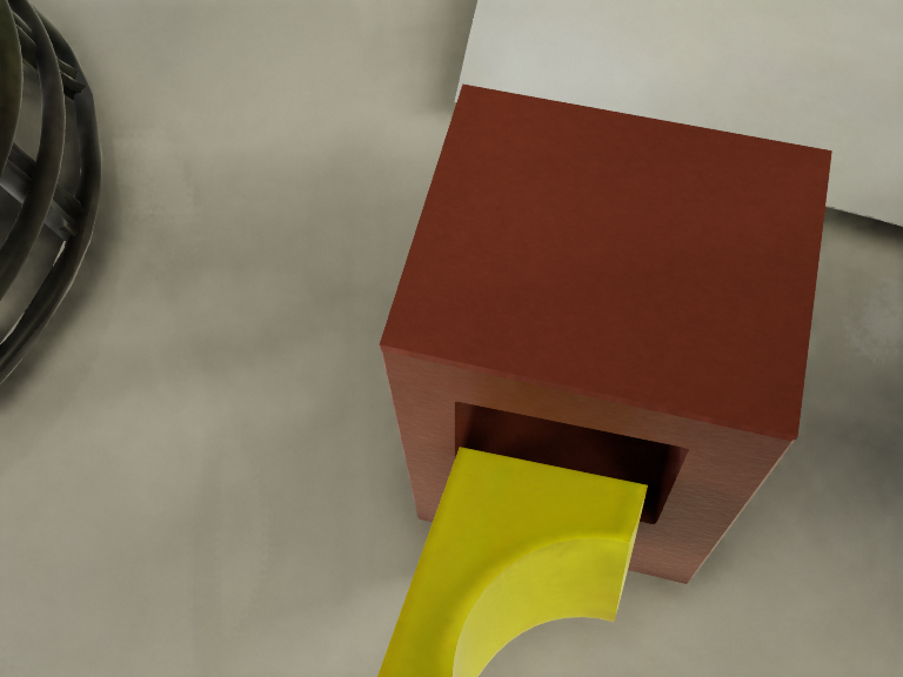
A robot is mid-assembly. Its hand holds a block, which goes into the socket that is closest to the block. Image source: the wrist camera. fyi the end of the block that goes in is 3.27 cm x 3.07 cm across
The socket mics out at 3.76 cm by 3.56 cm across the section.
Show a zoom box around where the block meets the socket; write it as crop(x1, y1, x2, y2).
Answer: crop(410, 247, 840, 677)
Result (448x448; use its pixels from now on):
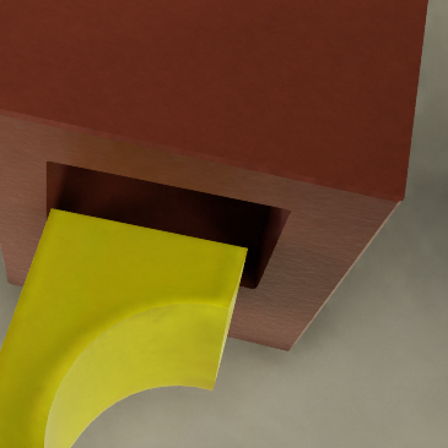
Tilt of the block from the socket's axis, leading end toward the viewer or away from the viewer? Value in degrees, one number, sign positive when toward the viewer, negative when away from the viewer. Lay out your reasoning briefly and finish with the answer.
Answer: Leading end at (142, 269)
20 mm back along its center line: (108, 385)
If it were straight, that would be at (114, 393)
The difference has a component of 4.3 px toward the viewer
At about 1.31 px/mm, that's 4.3 / 1.31 = 3.3 mm
Its back end leans asin(3.3 / 20) = 9° that way, so its leading end points away from the viewer
Answer: -9
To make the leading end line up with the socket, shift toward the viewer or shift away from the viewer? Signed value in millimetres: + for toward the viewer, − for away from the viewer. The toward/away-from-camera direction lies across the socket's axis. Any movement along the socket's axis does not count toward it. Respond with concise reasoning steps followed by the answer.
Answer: Leading end at (142, 269), socket at (156, 227)
Gap along the axis ≈ 3.9 mm
Pushed straight in, it lands at (147, 246)
Its miss has a component of 20.5 px away from the viewer
Scale that way ≈ 2.1 px/mm
Offset = 20.5 / 2.1 = 9.8 mm
Answer: 9.8
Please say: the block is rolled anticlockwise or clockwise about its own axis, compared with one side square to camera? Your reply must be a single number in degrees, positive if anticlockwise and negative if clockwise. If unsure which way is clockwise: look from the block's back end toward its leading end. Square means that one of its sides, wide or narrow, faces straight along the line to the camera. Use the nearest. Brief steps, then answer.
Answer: Across its leading end, its midline runs from (50, 244) to (238, 295)
Square to the camera, that would run from (50, 241) to (237, 298)
So it's rolled about 4° anticlockwise
Answer: 4
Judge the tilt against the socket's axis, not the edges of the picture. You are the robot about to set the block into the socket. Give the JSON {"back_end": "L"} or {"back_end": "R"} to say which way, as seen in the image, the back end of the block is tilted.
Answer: {"back_end": "L"}
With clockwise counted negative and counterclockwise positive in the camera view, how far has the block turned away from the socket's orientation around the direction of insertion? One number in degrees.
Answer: +2°
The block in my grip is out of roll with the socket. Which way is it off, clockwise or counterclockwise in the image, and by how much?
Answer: Counterclockwise, by 2°.
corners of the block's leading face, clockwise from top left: (48, 192), (252, 246), (226, 337), (52, 288)
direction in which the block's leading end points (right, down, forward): [0.30, -0.78, 0.55]
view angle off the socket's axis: 70°
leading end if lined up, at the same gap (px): (151, 251)
